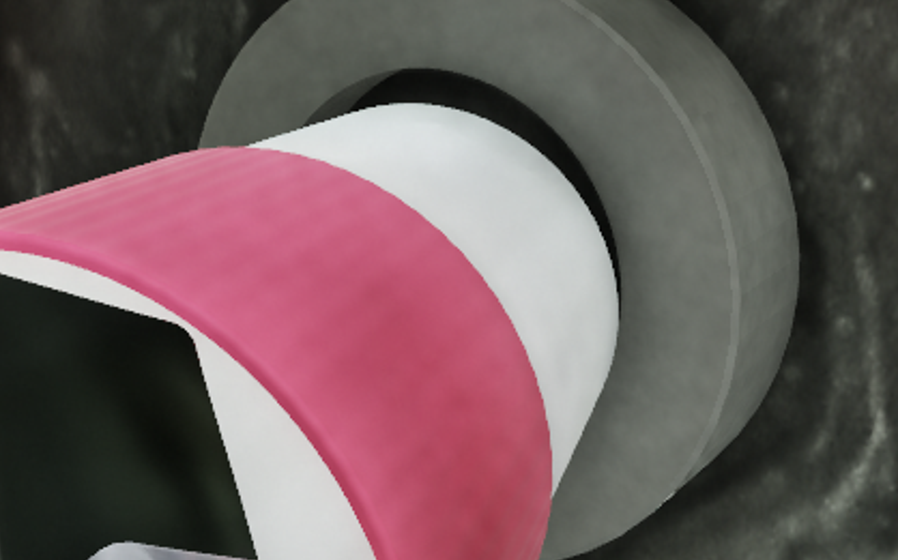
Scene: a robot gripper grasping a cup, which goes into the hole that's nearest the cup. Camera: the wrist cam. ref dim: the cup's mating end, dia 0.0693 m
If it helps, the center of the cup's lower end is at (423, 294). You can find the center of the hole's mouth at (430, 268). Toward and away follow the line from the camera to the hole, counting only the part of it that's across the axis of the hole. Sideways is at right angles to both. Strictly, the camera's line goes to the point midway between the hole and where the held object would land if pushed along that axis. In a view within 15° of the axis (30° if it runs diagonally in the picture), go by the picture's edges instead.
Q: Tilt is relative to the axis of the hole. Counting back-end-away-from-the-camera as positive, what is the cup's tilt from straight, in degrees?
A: -9 degrees
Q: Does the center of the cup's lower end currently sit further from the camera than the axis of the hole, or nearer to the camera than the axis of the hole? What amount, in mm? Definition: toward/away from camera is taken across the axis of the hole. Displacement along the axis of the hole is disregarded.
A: 1.4 mm nearer
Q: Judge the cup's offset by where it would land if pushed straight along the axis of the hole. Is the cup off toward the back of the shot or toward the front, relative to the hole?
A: Toward the front
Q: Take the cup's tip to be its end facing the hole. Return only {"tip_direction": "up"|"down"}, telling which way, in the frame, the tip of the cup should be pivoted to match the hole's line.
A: {"tip_direction": "down"}
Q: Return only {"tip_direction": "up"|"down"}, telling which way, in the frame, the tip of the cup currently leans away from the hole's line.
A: {"tip_direction": "up"}
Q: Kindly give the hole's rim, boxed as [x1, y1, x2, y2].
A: [268, 68, 620, 462]
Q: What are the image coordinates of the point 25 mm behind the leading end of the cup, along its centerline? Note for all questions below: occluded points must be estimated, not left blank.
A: (370, 340)
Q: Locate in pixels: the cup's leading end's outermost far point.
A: (272, 366)
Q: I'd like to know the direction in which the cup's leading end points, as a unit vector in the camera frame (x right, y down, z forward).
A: [0.44, -0.22, 0.87]
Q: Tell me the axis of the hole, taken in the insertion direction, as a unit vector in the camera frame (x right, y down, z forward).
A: [0.61, -0.18, 0.77]
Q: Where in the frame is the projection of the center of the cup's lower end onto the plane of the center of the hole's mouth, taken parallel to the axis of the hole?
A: (445, 284)
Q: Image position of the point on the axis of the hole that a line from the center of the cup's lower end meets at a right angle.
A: (408, 278)
